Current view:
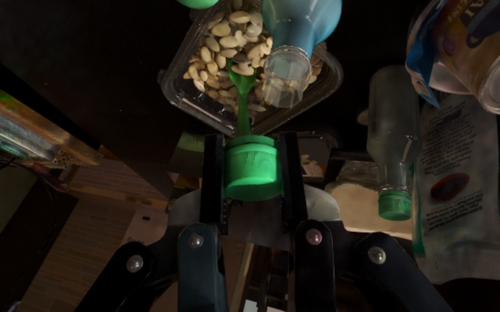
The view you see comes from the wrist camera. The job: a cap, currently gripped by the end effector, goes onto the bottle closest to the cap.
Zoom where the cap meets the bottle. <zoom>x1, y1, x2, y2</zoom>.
<zoom>160, 10, 340, 190</zoom>
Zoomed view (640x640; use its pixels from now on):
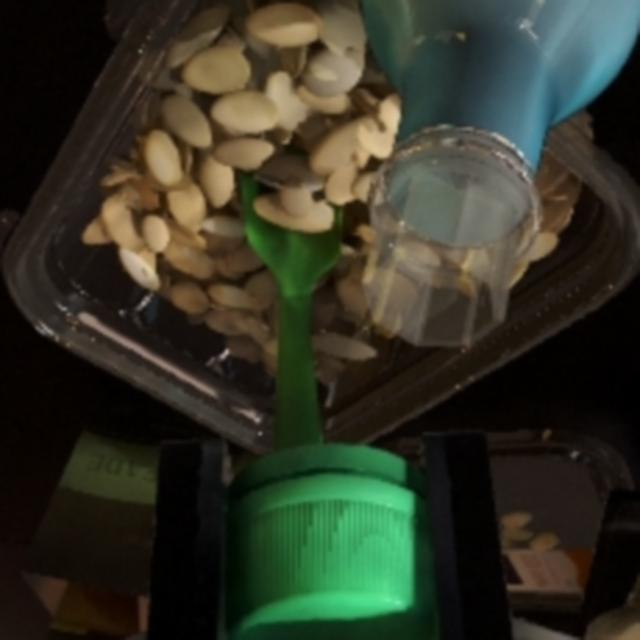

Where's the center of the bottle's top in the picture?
(432, 302)

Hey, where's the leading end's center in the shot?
(327, 498)

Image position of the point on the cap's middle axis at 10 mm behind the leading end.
(329, 572)

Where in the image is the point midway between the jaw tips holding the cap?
(327, 472)

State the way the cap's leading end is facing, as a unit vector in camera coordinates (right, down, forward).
[-0.03, -0.87, 0.49]

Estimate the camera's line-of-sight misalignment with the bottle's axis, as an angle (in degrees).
49

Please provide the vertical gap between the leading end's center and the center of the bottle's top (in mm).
36.5

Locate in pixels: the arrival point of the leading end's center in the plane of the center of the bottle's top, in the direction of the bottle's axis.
(386, 276)

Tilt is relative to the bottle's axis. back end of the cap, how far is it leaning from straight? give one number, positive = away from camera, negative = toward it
-3°

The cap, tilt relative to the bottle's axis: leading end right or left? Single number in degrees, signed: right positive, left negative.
-15

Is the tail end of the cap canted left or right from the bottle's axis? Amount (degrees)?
15° right

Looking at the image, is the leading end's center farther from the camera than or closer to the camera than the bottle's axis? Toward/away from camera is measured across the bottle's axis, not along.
closer

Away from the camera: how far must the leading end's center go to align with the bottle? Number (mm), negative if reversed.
2.9
